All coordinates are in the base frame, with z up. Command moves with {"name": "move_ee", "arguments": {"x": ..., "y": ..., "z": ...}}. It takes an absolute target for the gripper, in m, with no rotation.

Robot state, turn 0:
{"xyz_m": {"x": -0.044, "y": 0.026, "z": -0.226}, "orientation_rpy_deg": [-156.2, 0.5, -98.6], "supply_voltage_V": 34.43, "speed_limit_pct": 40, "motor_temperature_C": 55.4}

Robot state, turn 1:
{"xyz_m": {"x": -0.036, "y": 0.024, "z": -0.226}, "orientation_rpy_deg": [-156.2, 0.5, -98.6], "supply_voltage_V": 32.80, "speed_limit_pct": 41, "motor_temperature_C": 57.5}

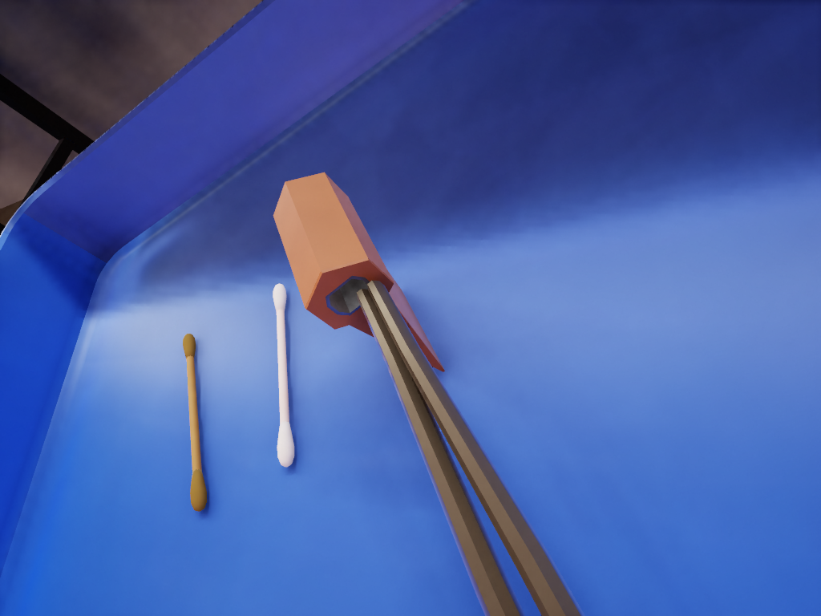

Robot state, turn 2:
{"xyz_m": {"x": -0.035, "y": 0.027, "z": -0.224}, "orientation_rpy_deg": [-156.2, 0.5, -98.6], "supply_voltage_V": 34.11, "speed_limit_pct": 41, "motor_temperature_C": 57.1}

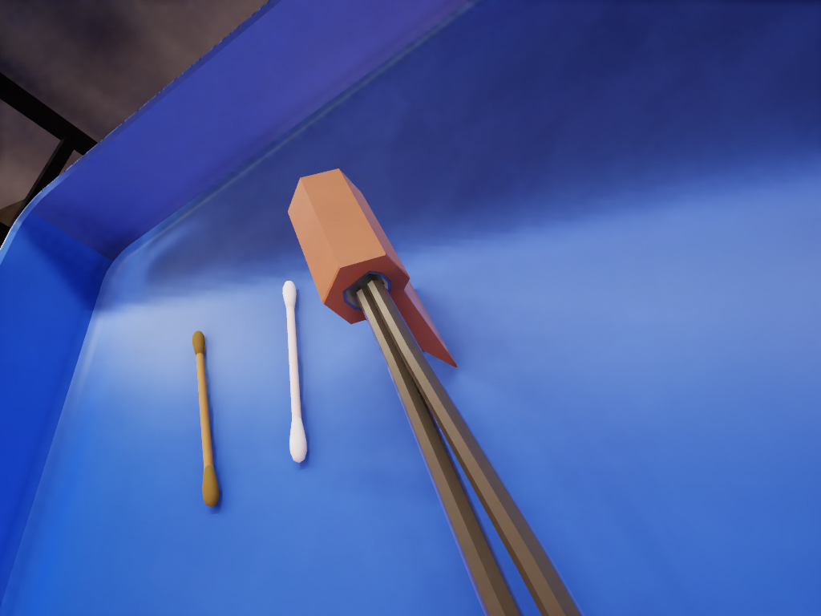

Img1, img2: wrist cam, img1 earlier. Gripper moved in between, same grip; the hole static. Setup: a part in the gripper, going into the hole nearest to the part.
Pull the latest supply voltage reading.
34.11 V

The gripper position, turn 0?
{"x": -0.044, "y": 0.026, "z": -0.226}
